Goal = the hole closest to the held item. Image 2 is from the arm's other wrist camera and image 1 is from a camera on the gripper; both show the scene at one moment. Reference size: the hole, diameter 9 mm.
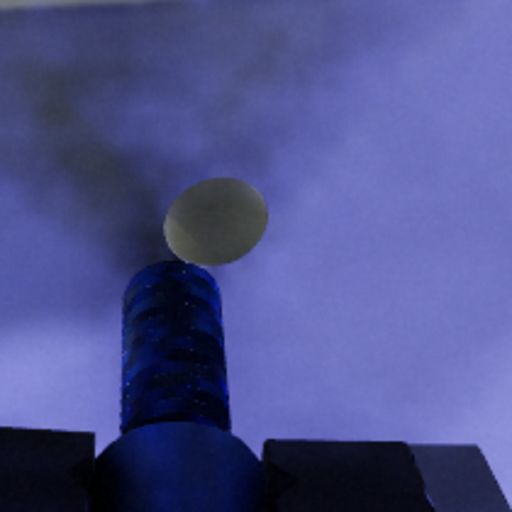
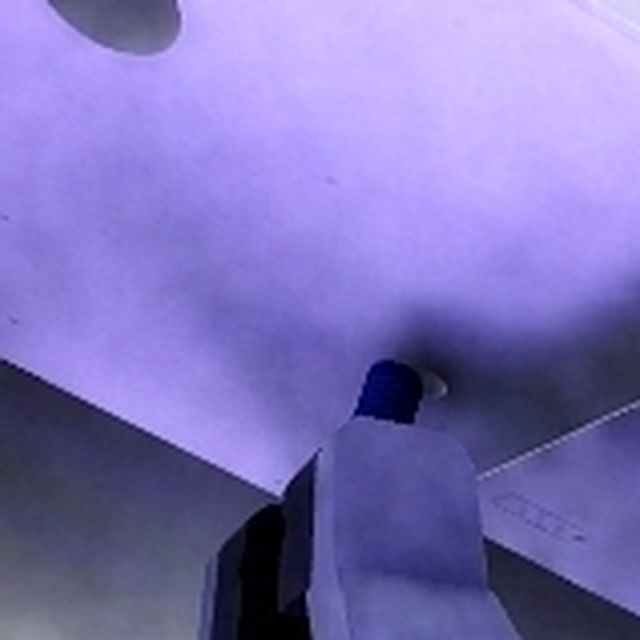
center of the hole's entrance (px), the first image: (216, 223)
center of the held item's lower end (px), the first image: (171, 294)
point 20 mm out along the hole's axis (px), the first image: (279, 387)
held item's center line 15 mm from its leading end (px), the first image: (173, 431)
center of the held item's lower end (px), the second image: (396, 379)
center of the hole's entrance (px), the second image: (416, 381)
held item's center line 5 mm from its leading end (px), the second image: (387, 407)
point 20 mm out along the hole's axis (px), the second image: (371, 507)
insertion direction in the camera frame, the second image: [0.32, -0.75, 0.58]
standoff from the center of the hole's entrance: 4 mm
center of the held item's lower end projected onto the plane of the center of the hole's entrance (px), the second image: (404, 358)
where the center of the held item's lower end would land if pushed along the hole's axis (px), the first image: (163, 268)
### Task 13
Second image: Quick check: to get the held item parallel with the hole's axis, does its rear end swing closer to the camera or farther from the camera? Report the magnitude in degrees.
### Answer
10.6 deg farther
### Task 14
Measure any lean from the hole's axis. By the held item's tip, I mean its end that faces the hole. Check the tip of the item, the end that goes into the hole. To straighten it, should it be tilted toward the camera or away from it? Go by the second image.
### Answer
Toward the camera
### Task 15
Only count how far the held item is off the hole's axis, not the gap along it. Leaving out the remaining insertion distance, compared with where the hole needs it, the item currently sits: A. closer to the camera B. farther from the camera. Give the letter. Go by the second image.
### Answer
A
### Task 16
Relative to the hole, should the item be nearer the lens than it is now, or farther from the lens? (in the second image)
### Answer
Farther
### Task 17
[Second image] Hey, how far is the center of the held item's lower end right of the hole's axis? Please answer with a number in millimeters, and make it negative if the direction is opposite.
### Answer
-3
